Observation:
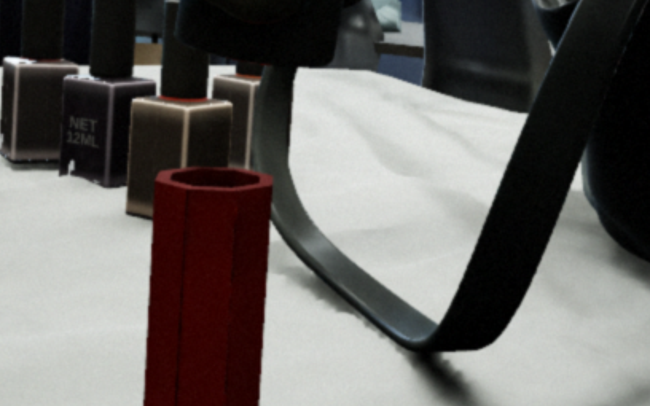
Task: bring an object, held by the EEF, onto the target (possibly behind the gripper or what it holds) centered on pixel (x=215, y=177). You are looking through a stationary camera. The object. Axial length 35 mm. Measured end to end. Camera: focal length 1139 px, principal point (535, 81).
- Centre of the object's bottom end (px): (254, 48)
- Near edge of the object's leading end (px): (254, 64)
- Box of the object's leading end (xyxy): [174, 30, 333, 68]
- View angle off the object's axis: 79.3°
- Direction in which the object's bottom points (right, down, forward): [-0.20, 0.96, 0.17]
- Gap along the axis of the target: 13.9 mm
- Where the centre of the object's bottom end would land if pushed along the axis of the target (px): (246, 174)
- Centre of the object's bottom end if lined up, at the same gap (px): (223, 48)
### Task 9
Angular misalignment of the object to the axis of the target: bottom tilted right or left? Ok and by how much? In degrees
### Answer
5.1° left
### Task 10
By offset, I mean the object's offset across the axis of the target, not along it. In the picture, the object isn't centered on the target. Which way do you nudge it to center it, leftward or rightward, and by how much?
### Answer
Leftward, 3.2 mm
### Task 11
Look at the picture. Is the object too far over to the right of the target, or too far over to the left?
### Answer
right
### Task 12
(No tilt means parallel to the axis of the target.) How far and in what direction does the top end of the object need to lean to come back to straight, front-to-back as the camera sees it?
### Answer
5.9° away from the camera
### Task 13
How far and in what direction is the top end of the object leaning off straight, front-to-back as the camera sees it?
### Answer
5.9° toward the camera
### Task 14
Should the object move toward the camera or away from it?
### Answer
toward
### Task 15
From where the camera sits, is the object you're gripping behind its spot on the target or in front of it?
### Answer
Behind
